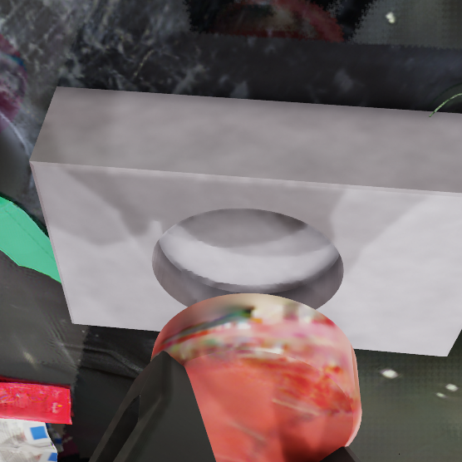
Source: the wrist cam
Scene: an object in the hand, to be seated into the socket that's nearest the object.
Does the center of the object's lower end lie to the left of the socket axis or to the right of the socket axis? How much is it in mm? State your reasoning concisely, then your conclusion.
Leading end at (253, 363), socket at (246, 271)
Gap along the axis ≈ 28.6 mm
Pushed straight in, it lands at (258, 273)
Its miss has a component of 12.5 px right
Scale that way ≈ 3.52 px/mm
Offset = 12.5 / 3.52 = 3.6 mm
So: right, 3.6 mm

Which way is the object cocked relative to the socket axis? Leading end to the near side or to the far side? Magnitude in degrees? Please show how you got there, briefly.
If it were straight, the object would be seen about 61° from end-on
It's seen about 48° from end-on
Its back end leans 61 - 48 = 13° to the near side, so its leading end points to the far side
So: far side, 13°

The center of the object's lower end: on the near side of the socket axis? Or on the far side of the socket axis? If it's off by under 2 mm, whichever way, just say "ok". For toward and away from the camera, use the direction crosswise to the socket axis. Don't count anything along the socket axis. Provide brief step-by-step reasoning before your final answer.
Leading end at (253, 363), socket at (246, 271)
Gap along the axis ≈ 28.6 mm
Pushed straight in, it lands at (258, 273)
Its miss has a component of 1.5 px to the far side
Scale that way ≈ 2.07 px/mm
Offset = 1.5 / 2.07 = 0.7 mm
So: ok

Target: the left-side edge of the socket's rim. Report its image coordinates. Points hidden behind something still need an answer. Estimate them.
(151, 264)

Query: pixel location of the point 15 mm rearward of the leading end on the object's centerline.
(250, 410)

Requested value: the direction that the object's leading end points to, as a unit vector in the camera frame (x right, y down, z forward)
[0.10, -0.59, 0.80]

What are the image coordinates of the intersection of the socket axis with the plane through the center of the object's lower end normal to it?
(239, 360)

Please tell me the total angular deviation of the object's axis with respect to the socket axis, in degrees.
13°
